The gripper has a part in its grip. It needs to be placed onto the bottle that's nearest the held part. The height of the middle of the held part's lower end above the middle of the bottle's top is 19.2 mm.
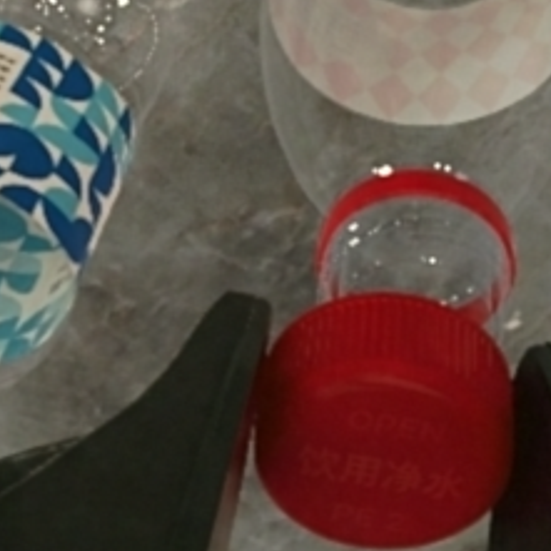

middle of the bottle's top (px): (413, 328)
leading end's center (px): (386, 391)
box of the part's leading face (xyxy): [262, 291, 511, 478]
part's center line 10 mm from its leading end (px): (383, 454)
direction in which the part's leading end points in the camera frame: [0.02, -0.58, 0.82]
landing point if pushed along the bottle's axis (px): (393, 283)
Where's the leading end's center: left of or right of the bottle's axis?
left
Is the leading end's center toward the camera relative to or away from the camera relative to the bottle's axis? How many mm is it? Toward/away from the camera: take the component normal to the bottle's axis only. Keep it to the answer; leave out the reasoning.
7.6 mm toward
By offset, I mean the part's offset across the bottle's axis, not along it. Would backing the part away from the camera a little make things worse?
No
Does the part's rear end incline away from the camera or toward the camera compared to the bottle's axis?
toward
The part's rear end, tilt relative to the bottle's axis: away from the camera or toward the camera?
toward
